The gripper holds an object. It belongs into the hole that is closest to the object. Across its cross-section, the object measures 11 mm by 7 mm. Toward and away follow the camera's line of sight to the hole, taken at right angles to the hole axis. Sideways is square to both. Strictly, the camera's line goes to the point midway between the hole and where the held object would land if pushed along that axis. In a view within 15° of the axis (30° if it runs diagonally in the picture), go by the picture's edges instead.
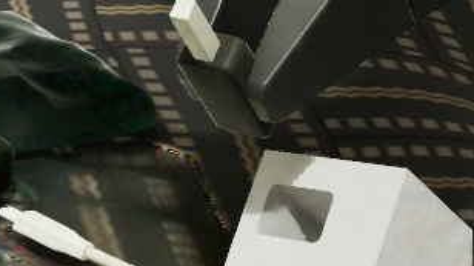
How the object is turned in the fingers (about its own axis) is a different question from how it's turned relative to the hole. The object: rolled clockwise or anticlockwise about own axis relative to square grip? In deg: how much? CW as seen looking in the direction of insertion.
anticlockwise, 4 degrees
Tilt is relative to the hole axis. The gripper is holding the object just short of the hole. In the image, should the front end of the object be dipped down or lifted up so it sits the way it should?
up
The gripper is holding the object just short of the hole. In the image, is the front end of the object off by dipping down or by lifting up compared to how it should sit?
down
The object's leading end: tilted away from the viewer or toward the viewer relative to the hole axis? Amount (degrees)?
away, 7 degrees
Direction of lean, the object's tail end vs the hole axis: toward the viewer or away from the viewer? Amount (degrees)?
toward, 7 degrees
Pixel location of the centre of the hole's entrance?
(294, 213)
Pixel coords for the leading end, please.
(251, 119)
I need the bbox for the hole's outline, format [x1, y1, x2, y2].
[254, 183, 335, 243]
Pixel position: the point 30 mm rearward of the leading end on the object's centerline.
(196, 28)
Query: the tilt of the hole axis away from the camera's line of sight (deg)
38 degrees
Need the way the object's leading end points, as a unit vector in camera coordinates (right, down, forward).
[0.24, 0.43, 0.87]
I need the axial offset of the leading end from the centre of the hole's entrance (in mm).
20.7 mm
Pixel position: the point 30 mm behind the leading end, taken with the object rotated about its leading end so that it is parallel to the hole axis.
(161, 42)
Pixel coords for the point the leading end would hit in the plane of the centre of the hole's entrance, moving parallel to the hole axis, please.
(306, 167)
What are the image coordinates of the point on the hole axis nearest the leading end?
(239, 167)
